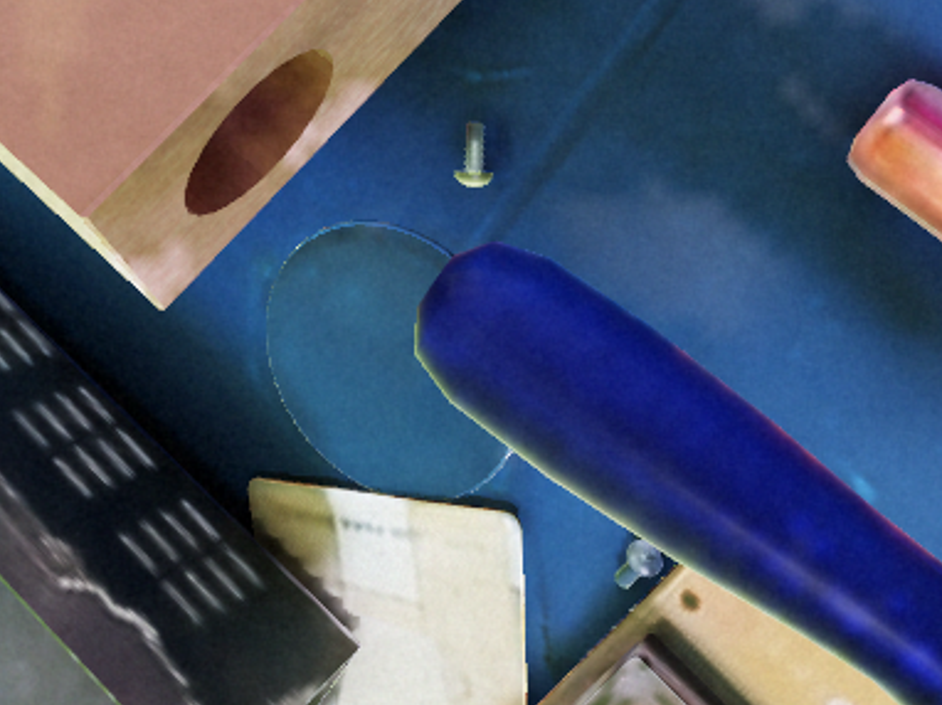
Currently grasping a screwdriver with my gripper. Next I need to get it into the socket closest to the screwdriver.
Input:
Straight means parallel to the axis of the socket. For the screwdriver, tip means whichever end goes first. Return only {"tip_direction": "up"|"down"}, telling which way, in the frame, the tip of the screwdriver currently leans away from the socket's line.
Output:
{"tip_direction": "down"}

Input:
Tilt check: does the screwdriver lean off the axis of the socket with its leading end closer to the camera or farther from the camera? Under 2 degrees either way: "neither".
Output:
Closer

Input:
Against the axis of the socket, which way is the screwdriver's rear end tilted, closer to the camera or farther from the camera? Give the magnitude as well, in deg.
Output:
8 degrees farther

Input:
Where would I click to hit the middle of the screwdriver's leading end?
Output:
(435, 282)

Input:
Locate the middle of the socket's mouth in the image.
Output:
(261, 133)

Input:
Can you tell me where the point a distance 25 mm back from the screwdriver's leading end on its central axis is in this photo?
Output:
(626, 419)

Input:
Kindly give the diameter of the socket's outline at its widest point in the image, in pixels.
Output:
213

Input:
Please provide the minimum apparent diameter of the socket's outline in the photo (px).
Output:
70

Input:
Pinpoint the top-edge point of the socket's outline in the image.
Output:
(330, 53)

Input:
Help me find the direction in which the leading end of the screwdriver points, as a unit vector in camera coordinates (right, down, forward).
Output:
[-0.81, -0.57, 0.13]

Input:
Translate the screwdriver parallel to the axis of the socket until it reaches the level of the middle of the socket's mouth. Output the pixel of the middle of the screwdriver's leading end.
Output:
(261, 132)

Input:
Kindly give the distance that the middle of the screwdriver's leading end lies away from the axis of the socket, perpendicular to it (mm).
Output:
0.1

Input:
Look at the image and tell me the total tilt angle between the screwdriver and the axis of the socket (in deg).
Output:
9
